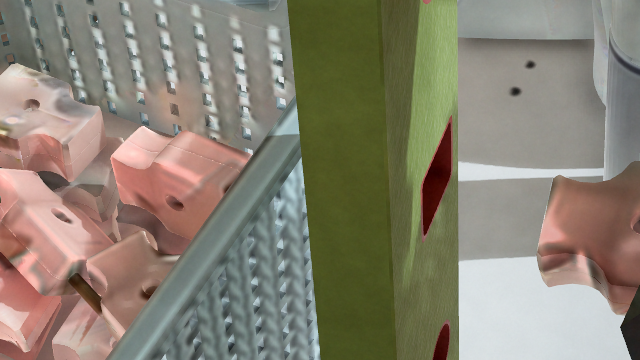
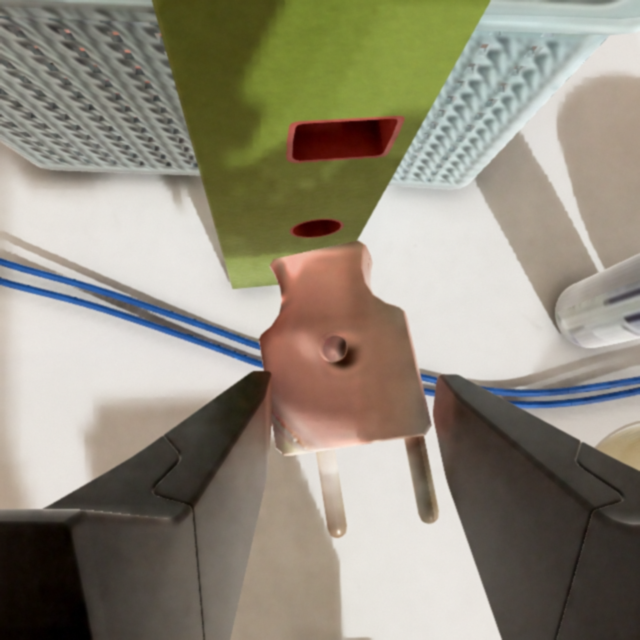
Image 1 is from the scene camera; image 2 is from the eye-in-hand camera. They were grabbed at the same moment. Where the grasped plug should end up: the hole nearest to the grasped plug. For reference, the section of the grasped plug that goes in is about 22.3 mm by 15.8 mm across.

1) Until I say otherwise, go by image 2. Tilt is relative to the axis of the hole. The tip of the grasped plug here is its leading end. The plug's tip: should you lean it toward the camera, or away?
toward

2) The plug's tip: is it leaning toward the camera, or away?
away

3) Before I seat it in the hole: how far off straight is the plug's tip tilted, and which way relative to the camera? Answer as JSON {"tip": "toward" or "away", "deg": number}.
{"tip": "away", "deg": 7}

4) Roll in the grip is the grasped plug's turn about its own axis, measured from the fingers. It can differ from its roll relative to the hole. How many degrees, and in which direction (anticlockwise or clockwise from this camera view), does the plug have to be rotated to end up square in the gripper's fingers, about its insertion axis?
14°, clockwise

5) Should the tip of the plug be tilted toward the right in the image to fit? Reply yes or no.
yes

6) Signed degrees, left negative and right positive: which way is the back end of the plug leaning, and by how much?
+2°

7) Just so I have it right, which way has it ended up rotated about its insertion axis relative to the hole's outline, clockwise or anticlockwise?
Anticlockwise

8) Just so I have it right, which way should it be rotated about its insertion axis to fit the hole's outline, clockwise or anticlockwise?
Clockwise

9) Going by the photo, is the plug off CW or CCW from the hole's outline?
It's off 18° CCW.

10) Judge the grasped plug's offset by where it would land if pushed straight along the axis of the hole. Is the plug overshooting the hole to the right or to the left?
left
